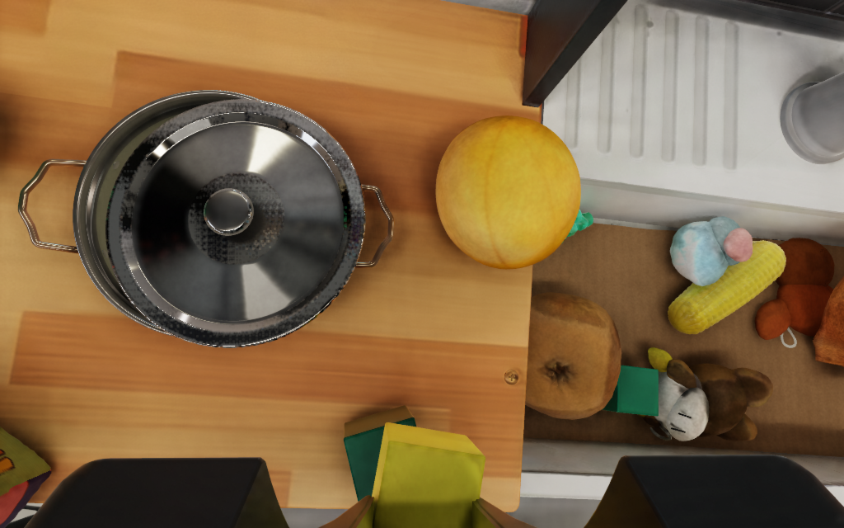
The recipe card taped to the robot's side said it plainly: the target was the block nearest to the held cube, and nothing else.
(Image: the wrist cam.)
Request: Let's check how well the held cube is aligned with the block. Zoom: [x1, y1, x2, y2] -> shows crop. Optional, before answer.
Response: [270, 308, 490, 528]
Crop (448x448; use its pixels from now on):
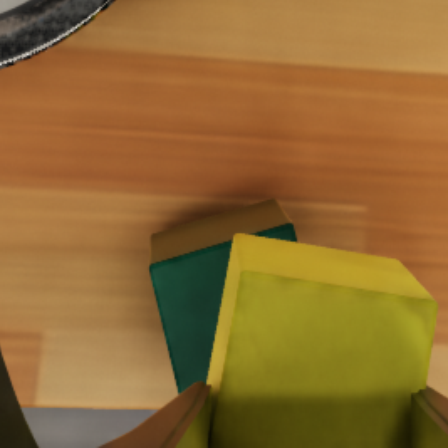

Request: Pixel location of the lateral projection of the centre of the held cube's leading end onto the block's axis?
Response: [249, 358]

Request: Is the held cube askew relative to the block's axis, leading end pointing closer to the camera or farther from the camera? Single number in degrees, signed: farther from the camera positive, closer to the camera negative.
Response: 1.6

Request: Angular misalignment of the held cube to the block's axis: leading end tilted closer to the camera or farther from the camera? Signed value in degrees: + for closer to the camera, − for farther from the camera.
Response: -1.6

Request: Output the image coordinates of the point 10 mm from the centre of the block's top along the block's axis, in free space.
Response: [243, 334]

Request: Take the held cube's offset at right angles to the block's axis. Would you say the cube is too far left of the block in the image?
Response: No

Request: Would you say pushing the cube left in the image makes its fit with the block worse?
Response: No

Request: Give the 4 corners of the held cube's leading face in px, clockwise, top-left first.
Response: [234, 231], [400, 258], [371, 436], [201, 410]

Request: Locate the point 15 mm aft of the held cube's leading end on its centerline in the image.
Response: [312, 361]

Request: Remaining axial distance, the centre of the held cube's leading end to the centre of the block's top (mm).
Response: 22.9 mm

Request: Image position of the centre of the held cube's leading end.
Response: [302, 333]

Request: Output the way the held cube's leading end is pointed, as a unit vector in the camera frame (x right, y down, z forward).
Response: [-0.11, 0.13, 0.99]

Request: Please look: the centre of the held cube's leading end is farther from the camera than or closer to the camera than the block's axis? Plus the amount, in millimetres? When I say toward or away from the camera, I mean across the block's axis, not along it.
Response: 0.5 mm closer

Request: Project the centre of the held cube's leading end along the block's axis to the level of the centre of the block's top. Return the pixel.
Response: [286, 296]

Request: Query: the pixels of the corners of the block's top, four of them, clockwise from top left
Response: [147, 264], [294, 222], [330, 371], [182, 418]

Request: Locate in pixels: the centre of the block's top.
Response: [239, 318]

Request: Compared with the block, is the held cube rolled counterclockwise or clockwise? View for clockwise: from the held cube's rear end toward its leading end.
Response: Clockwise

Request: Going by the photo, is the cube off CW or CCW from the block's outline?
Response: It's off 24.2° CW.
